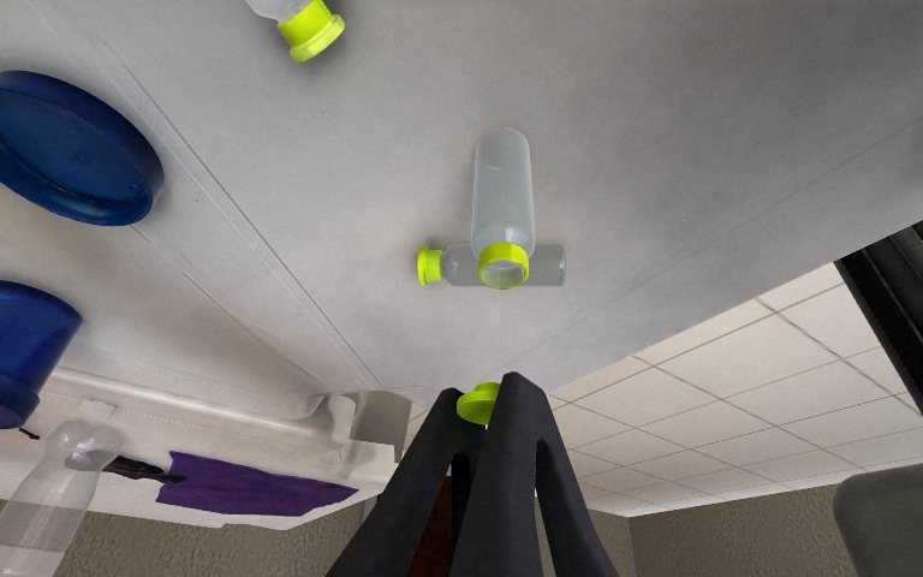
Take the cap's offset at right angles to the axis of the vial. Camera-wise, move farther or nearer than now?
Nearer
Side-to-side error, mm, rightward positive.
-2.4 mm
